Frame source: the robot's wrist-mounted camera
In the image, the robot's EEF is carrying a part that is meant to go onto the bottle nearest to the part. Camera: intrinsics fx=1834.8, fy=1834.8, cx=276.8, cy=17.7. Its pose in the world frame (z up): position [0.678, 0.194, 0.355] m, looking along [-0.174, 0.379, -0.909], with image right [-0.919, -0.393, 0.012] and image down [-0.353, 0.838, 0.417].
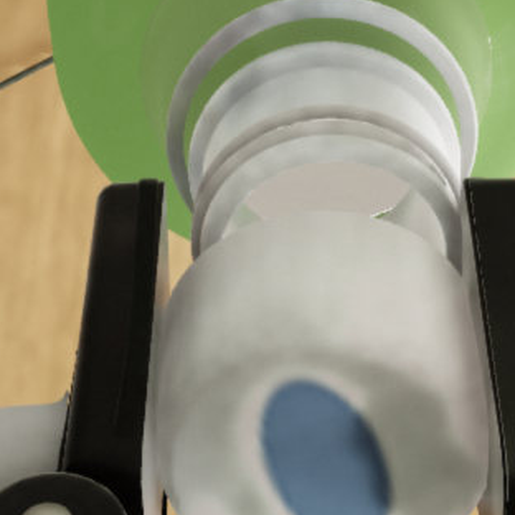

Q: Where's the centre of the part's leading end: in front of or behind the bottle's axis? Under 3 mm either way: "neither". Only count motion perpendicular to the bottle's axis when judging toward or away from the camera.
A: Behind
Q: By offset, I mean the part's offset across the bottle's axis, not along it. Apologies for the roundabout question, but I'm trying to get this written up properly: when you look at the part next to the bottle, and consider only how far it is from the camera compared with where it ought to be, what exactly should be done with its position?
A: Move it closer to the camera
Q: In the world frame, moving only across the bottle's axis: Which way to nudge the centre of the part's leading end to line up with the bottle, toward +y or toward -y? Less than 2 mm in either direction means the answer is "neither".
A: -y
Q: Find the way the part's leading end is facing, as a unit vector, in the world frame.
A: [0.04, -0.09, -1.00]
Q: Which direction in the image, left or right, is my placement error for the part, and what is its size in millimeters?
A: Left, 1.8 mm
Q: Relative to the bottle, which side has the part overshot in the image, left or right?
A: Left
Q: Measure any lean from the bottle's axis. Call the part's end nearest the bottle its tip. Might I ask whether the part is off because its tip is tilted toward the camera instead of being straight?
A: Yes
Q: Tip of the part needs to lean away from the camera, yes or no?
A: Yes
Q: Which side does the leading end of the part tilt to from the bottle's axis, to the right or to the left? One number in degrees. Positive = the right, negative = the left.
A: 0
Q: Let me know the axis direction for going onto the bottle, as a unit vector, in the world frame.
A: [0.00, 0.00, -1.00]
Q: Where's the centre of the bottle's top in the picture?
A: [333, 263]
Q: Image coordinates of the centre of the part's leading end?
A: [319, 338]
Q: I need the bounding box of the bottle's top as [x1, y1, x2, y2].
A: [199, 146, 467, 373]
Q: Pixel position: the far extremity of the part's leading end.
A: [327, 456]
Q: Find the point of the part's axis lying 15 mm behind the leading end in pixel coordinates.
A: [325, 450]
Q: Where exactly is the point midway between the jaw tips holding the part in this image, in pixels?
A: [317, 252]
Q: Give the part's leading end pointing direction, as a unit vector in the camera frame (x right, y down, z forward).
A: [-0.01, -0.50, 0.87]
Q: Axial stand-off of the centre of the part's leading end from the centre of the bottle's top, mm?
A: 6.0 mm
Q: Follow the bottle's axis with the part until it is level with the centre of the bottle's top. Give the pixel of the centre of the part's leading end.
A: [317, 302]
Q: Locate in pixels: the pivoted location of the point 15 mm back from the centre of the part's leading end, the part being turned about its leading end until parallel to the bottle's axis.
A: [325, 437]
